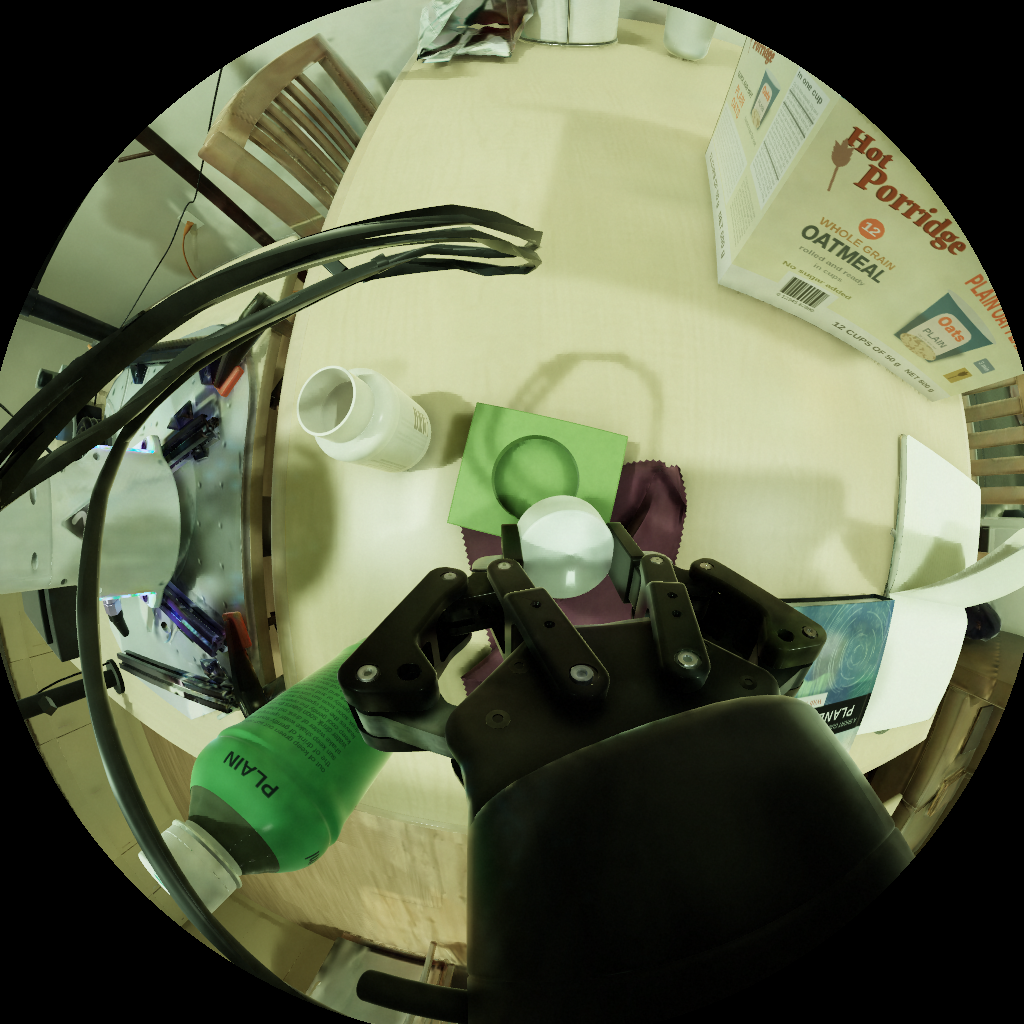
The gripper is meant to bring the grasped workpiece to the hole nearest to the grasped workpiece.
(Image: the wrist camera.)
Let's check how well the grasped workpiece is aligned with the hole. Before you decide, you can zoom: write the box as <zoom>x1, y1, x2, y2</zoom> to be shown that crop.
<zoom>420, 370, 720, 670</zoom>
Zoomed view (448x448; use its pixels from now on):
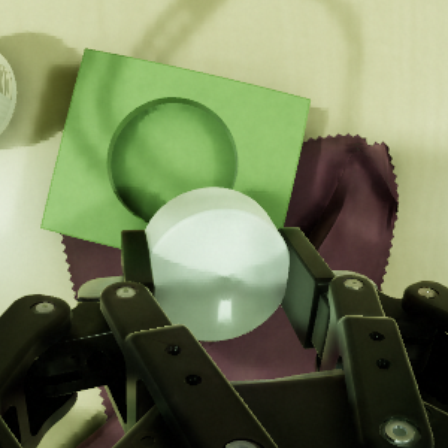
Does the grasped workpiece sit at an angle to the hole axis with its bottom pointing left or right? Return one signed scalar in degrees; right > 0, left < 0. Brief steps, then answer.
Bottom at (209, 252)
10 mm back along its center line: (214, 267)
If it were straight, that would be at (210, 255)
The difference has a component of 4.2 px right
At about 3.3 px/mm, that's 4.2 / 3.3 = 1.3 mm
Its tail end leans asin(1.3 / 10) = 7° that way, so its bottom points left
Final answer: -7
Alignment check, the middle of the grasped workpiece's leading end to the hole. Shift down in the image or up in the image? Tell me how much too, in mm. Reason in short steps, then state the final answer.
Bottom at (209, 252), hole at (172, 161)
Gap along the axis ≈ 24.2 mm
Pushed straight in, it lands at (206, 247)
Its miss has a component of 86.0 px down in the image
Scale that way ≈ 2.76 px/mm
Offset = 86.0 / 2.76 = 31.2 mm
Final answer: 31.2 mm up
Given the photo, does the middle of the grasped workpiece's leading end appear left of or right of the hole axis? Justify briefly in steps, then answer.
Bottom at (209, 252), hole at (172, 161)
Gap along the axis ≈ 24.2 mm
Pushed straight in, it lands at (206, 247)
Its miss has a component of 34.2 px right
Scale that way ≈ 2.75 px/mm
Offset = 34.2 / 2.75 = 12.4 mm
Final answer: Right
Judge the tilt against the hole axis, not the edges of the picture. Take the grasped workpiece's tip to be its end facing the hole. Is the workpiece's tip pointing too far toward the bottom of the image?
No
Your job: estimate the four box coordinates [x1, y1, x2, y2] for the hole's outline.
[106, 97, 238, 227]
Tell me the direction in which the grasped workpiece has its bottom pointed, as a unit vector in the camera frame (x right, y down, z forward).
[-0.04, -0.37, 0.93]
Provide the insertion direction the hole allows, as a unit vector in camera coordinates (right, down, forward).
[0.09, 0.00, 1.00]
